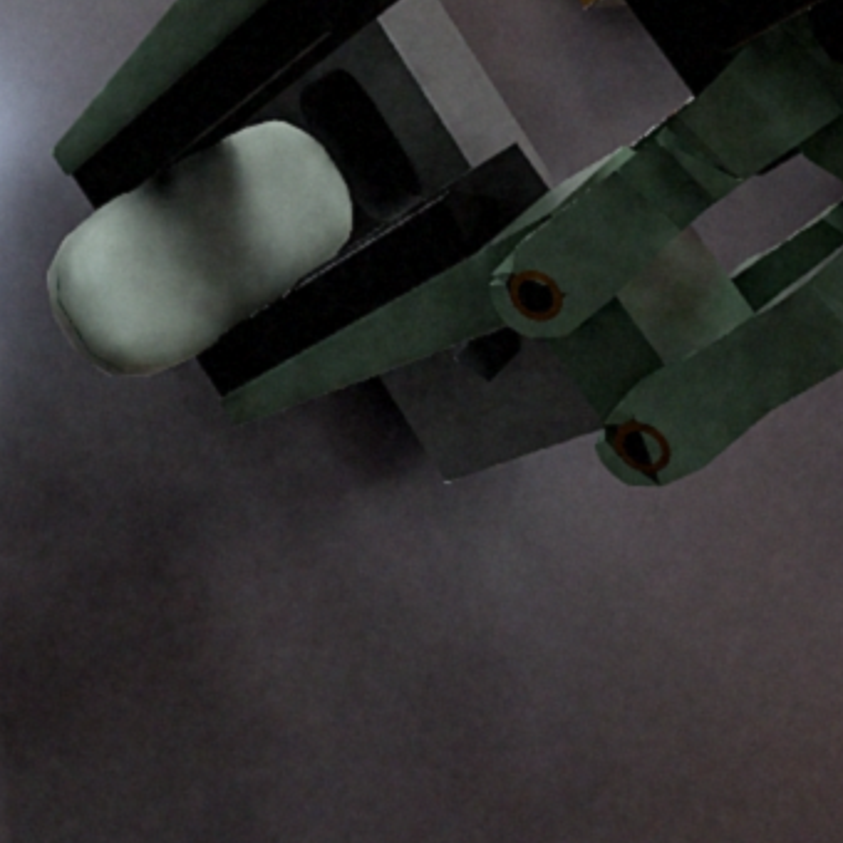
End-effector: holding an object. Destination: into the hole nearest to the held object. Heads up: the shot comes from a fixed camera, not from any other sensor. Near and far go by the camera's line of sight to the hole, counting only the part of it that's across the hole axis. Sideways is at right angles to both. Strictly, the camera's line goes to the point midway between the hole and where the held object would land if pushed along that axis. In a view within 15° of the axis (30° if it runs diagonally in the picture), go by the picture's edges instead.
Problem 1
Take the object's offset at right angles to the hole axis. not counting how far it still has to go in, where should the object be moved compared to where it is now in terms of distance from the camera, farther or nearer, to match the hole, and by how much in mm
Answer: nearer, 5.2 mm

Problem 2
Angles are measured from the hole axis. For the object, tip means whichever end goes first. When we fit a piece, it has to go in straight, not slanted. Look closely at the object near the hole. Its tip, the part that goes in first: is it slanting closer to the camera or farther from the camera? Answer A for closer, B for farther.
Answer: A

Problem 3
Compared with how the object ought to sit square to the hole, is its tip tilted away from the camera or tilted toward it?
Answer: Toward it
